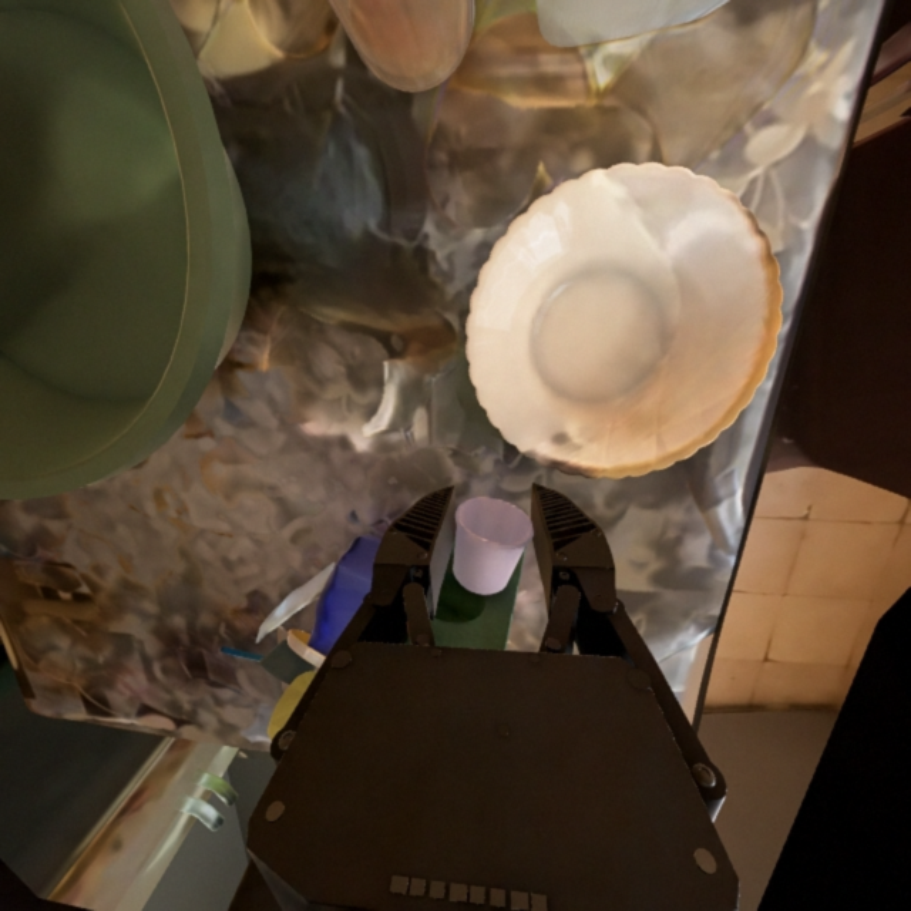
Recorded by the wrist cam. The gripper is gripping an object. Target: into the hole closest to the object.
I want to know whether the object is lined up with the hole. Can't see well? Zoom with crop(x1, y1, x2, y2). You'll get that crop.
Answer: crop(340, 440, 580, 680)
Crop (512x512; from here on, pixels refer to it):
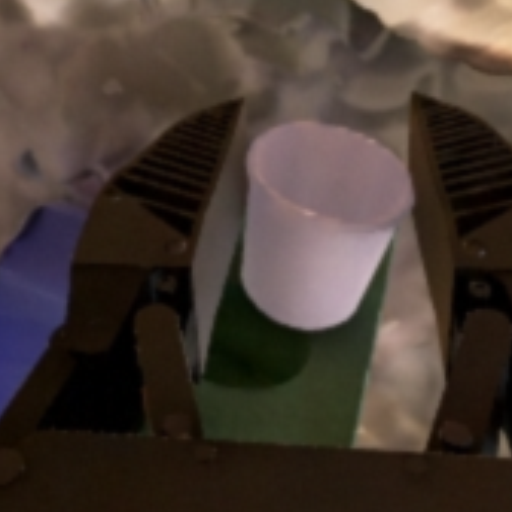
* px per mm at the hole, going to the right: 4.2
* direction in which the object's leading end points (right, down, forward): [-0.18, 0.88, 0.44]
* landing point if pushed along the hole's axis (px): [295, 300]
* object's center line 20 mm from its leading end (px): [315, 227]
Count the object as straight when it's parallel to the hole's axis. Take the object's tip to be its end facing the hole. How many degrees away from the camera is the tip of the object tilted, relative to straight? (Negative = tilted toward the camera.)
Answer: 8°
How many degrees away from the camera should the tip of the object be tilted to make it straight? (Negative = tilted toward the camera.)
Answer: -8°
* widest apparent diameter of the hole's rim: 159 px
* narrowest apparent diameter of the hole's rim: 102 px
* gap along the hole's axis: 4 mm
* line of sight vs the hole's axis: 53 degrees
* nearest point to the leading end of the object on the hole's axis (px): [236, 317]
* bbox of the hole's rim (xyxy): [154, 281, 310, 389]
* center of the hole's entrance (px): [233, 330]
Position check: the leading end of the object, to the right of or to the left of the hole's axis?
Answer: right
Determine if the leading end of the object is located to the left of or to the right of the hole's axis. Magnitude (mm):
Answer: 13 mm right
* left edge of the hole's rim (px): [157, 308]
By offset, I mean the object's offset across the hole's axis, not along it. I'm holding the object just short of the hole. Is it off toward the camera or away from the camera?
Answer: It's off away from the camera.
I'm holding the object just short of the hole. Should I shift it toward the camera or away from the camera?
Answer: I should shift it toward the camera.
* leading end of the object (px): [299, 287]
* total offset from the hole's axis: 23 mm
